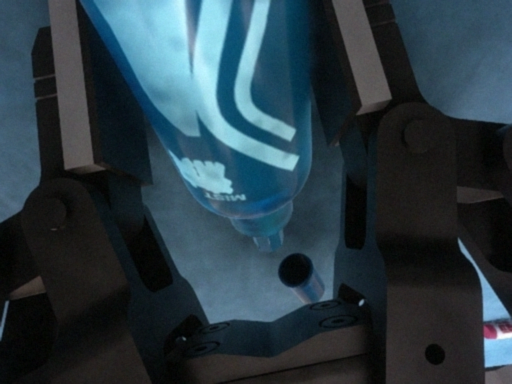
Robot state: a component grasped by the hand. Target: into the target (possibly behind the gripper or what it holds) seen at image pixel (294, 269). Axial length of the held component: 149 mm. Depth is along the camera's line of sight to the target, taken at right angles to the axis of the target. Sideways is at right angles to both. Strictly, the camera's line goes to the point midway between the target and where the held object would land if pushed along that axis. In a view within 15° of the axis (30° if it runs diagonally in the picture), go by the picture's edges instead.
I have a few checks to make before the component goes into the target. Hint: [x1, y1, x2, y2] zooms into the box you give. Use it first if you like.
[170, 150, 340, 320]
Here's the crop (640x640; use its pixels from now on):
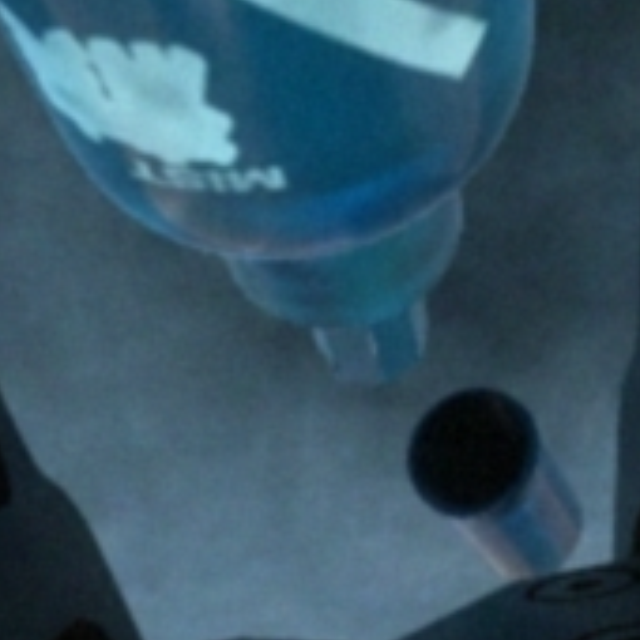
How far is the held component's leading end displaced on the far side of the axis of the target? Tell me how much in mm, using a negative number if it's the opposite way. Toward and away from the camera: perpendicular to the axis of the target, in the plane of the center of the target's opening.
8.1
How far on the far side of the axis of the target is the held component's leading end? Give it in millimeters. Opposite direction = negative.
8.1
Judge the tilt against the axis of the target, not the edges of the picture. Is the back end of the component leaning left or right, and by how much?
Right, 11°
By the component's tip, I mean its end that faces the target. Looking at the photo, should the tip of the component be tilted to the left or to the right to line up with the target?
To the right.
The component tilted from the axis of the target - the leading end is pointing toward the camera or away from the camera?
Away
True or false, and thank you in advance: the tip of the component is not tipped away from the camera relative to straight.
False
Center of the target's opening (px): [469, 448]
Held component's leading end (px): [373, 334]
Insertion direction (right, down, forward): [0.41, 0.60, 0.69]
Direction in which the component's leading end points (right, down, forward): [0.17, 0.60, 0.78]
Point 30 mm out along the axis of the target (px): [383, 333]
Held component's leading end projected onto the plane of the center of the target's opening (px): [431, 410]
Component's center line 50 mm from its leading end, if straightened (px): [167, 65]
